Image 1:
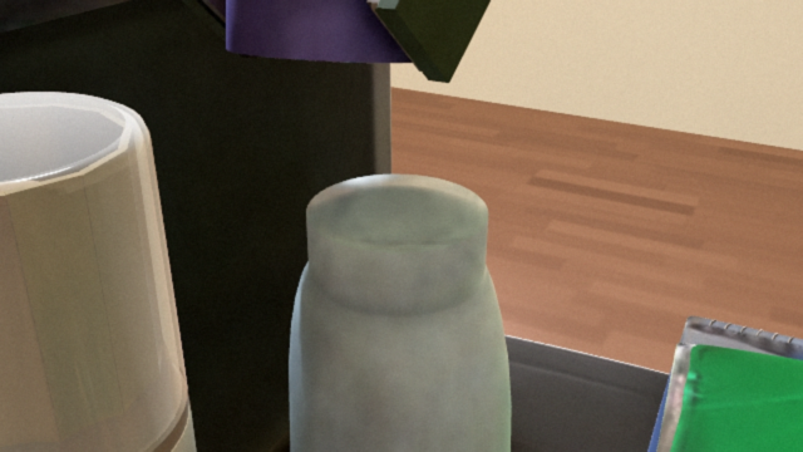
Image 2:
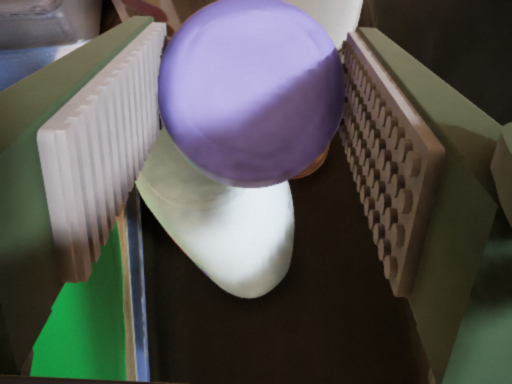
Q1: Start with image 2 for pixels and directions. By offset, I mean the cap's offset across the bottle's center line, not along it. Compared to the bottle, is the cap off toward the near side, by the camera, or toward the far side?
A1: Toward the near side, 8.5 mm.

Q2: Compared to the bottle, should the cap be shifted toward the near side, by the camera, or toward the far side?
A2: Toward the far side, 8.5 mm.

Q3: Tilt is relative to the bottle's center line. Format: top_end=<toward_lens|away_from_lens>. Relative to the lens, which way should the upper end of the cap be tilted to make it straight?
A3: top_end=away_from_lens

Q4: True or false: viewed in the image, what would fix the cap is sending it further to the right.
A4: False

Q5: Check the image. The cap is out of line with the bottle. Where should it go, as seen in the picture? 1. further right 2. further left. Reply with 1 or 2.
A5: 2
